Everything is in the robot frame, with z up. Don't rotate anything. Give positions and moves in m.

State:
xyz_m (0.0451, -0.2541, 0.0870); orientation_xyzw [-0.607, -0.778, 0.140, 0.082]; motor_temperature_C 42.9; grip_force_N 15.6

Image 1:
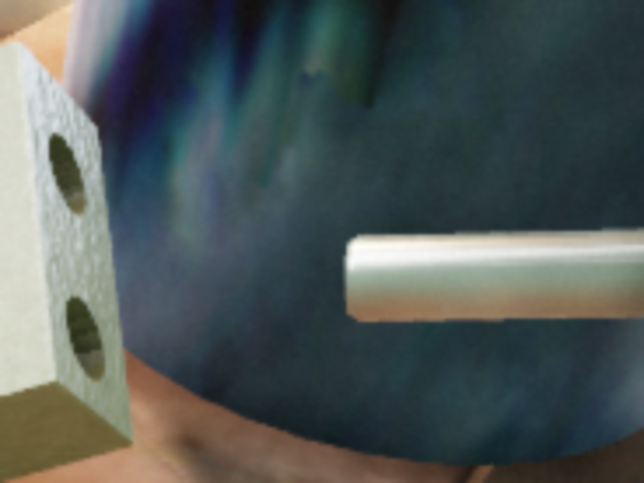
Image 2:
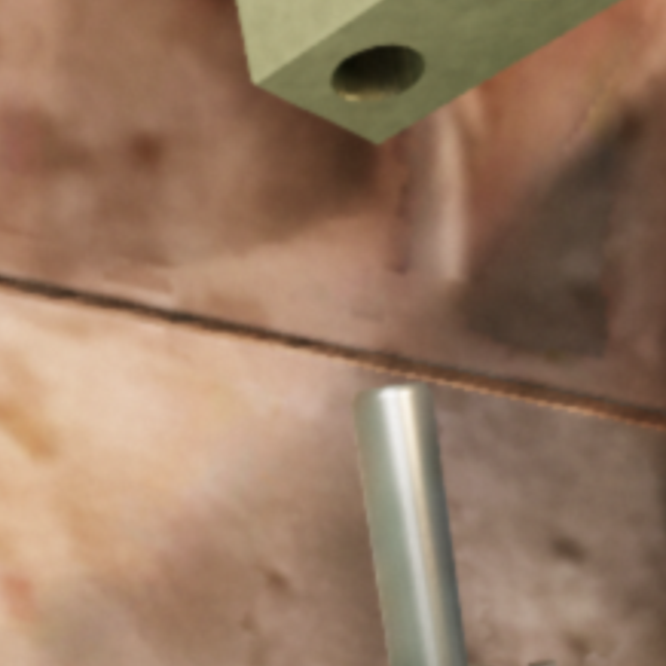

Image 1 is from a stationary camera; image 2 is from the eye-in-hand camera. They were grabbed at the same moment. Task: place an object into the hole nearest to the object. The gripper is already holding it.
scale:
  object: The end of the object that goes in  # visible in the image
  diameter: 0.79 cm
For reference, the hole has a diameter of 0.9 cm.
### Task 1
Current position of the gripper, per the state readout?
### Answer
(0.0451, -0.2541, 0.0870)
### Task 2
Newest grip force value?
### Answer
15.6 N
